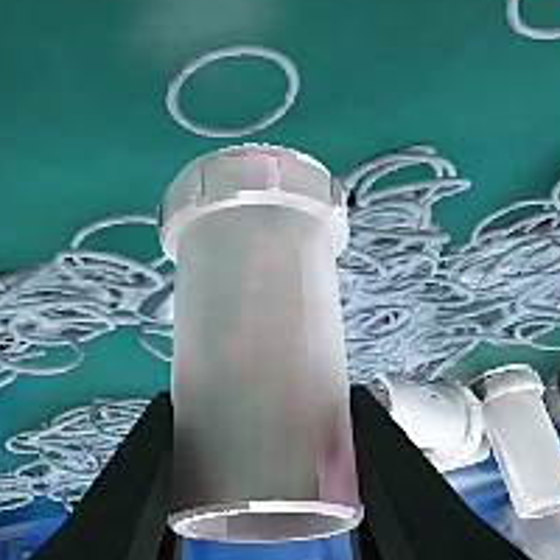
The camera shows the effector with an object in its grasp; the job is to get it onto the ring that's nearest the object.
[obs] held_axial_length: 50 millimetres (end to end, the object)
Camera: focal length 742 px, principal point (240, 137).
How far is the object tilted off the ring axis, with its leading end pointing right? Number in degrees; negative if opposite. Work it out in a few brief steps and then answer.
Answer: Leading end at (252, 188)
50 mm back along its center line: (265, 523)
If it were straight, that would be at (328, 514)
The difference has a component of 63.8 px left
At about 7.95 px/mm, that's 63.8 / 7.95 = 8.0 mm
Its rear end leans asin(8.0 / 50) = 9° that way, so its leading end points right
So: +9
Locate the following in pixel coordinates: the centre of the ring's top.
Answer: (234, 96)
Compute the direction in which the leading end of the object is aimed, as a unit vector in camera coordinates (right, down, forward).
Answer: [-0.02, -0.80, 0.60]
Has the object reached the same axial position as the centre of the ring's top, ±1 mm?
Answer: No
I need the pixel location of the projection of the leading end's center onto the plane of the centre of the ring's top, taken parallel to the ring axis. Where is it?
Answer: (232, 102)
